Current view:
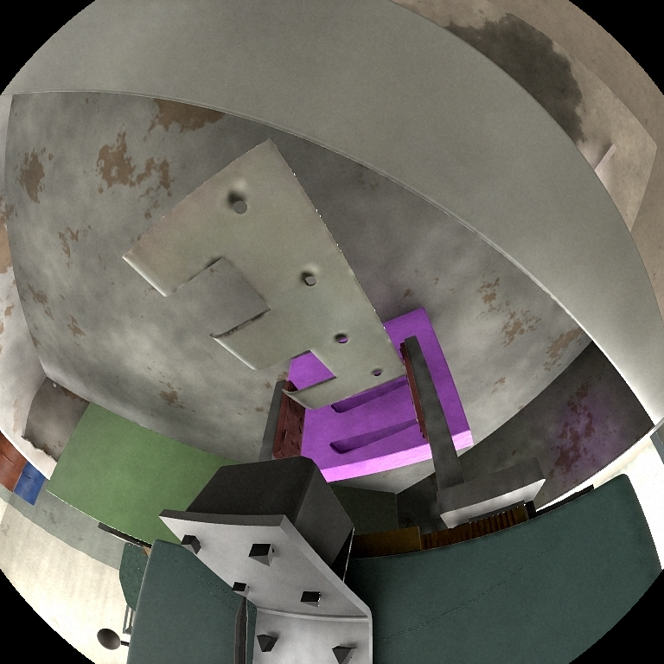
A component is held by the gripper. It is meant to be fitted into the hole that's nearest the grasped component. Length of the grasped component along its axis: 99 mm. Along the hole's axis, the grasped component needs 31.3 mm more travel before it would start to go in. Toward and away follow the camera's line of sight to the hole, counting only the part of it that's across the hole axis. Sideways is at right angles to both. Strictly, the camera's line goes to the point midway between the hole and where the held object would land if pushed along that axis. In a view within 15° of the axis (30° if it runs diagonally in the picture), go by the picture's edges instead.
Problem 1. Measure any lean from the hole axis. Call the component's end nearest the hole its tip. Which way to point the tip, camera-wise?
Toward the camera.
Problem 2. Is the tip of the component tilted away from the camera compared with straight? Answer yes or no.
yes
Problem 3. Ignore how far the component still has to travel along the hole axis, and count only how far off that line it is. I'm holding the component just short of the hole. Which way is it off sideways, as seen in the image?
Right.
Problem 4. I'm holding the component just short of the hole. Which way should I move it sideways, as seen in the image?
Left.
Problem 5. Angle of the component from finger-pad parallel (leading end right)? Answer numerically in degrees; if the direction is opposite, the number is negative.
1
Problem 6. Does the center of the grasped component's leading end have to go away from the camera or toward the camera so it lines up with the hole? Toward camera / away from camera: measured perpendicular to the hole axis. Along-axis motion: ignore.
toward
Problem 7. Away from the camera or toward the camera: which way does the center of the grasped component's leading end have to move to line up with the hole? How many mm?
toward, 4.6 mm
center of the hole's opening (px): (377, 437)
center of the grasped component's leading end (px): (352, 394)
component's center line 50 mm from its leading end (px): (289, 329)
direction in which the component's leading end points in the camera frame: [0.45, 0.56, 0.70]
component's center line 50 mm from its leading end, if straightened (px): (288, 309)
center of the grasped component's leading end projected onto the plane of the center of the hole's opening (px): (378, 427)
